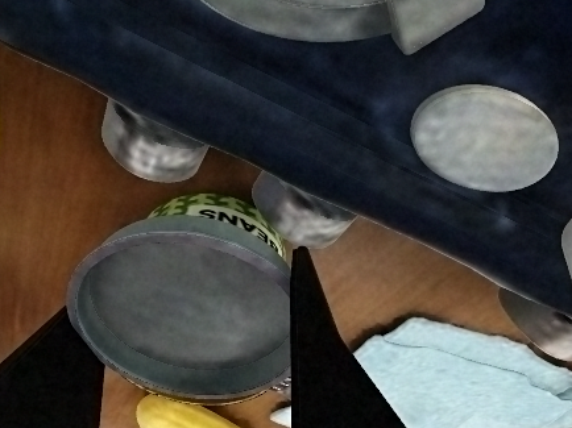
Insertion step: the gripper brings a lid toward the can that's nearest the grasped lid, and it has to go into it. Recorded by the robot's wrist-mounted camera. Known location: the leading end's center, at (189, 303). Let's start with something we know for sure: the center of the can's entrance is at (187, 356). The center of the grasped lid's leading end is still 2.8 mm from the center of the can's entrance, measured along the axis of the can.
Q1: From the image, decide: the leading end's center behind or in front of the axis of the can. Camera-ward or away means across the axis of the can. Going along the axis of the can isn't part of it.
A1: in front
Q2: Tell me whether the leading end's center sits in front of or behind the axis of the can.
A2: in front
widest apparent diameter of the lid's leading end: 214 px
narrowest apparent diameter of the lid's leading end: 148 px
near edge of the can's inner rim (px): (200, 295)
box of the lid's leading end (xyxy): [88, 214, 301, 366]
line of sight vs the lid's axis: 47 deg
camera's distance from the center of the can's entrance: 13.5 cm
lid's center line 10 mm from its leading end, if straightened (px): (183, 330)
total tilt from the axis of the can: 0 deg
